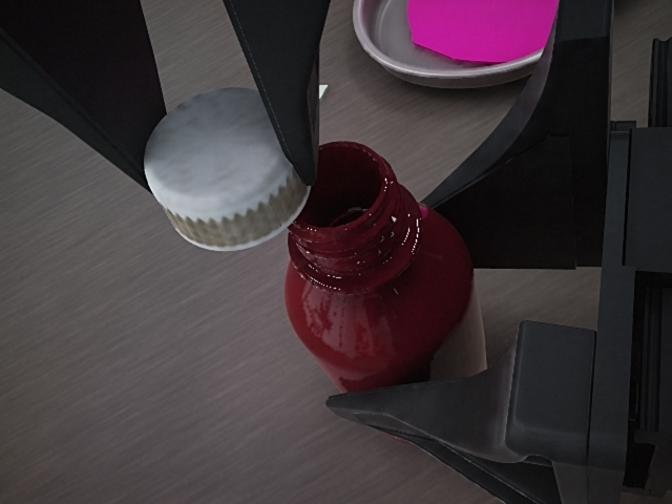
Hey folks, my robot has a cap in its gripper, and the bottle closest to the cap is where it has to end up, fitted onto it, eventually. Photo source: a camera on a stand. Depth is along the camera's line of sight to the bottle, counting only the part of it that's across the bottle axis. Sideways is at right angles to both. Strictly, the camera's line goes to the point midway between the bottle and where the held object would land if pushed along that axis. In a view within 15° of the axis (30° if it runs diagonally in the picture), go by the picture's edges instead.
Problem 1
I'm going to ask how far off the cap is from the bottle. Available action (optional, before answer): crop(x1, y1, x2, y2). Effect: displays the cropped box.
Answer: crop(80, 10, 460, 390)
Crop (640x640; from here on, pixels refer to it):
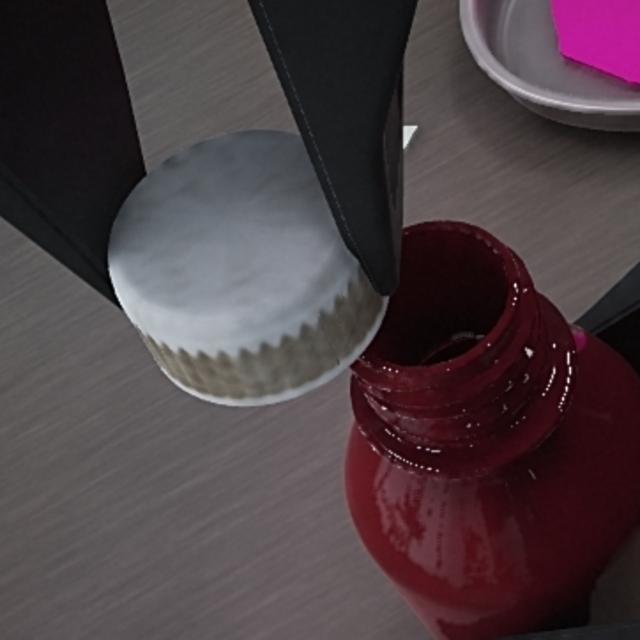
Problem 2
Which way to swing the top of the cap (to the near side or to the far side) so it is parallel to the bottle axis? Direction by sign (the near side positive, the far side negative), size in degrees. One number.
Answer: 1
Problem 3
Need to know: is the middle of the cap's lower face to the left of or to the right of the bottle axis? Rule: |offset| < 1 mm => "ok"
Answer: left
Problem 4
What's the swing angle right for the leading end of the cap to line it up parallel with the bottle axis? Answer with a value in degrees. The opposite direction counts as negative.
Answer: 5
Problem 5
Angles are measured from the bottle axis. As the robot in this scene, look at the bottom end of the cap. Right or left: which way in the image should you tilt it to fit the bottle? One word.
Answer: right
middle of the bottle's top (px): [426, 294]
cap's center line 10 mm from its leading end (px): [243, 248]
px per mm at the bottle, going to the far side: 6.2
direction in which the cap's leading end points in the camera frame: [0.17, 0.53, 0.83]
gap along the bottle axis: 11 mm
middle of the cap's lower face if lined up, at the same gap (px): [403, 241]
